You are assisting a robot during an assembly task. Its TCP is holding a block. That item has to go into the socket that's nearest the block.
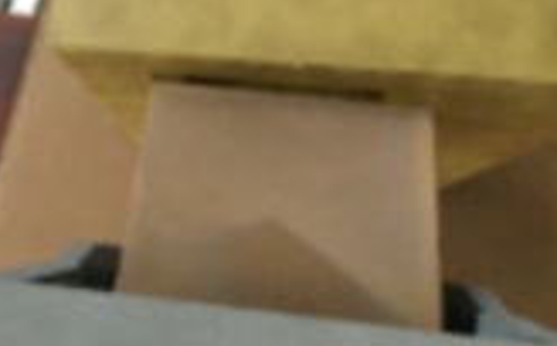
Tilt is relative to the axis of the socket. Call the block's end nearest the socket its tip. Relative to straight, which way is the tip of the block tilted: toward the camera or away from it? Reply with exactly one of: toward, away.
away
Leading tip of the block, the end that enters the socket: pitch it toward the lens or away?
Toward the lens
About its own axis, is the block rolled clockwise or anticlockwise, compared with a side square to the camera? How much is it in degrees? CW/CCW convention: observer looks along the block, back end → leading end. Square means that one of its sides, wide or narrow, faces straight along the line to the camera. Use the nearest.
Clockwise, 1.5°
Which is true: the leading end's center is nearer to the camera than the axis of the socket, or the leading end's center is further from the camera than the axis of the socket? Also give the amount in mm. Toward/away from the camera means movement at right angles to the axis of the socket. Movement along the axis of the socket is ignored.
Hard to tell from this view: probably between 18.0 mm nearer and 1.0 mm nearer. A closer look or another angle would help.
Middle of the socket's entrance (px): [283, 114]
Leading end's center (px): [283, 138]
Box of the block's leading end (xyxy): [152, 79, 435, 182]
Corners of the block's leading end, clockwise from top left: [152, 79], [435, 107], [382, 182], [178, 160]
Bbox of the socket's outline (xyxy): [148, 72, 437, 146]
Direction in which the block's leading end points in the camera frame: [0.13, -0.87, 0.47]
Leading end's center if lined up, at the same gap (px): [282, 142]
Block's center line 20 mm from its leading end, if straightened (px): [278, 222]
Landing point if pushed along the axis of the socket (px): [285, 110]
